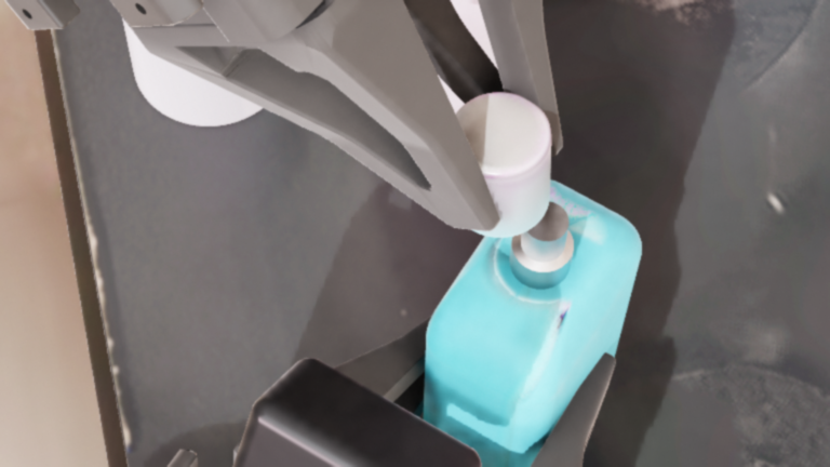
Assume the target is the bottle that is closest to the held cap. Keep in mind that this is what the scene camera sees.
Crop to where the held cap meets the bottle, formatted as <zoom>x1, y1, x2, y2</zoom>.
<zoom>400, 80, 610, 290</zoom>
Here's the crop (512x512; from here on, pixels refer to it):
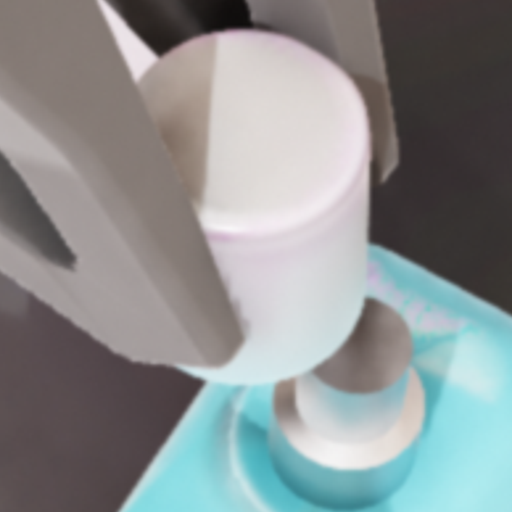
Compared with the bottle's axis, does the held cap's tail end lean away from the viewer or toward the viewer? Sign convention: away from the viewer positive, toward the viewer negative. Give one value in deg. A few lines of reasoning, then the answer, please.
Leading end at (245, 281)
20 mm back along its center line: (244, 155)
If it were straight, that would be at (256, 170)
The difference has a component of 14.5 px away from the viewer
At about 10.36 px/mm, that's 14.5 / 10.36 = 1.4 mm
Its tail end leans asin(1.4 / 20) = 4° that way, so its leading end points toward the viewer
Answer: 4
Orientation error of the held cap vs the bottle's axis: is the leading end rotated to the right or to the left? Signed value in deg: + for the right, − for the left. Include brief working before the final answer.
Leading end at (245, 281)
20 mm back along its center line: (244, 155)
If it were straight, that would be at (256, 170)
The difference has a component of 14.1 px to the left
At about 11.88 px/mm, that's 14.1 / 11.88 = 1.2 mm
Its tail end leans asin(1.2 / 20) = 3° that way, so its leading end points to the right
Answer: 3
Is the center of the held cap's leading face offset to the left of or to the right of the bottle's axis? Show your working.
Leading end at (245, 281), bottle at (357, 344)
Gap along the axis ≈ 8.9 mm
Pushed straight on, it lands at (241, 328)
Its miss has a component of 117.7 px to the left
Scale that way ≈ 11.18 px/mm
Offset = 117.7 / 11.18 = 10.5 mm
Answer: Left
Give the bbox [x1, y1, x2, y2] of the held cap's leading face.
[126, 182, 365, 384]
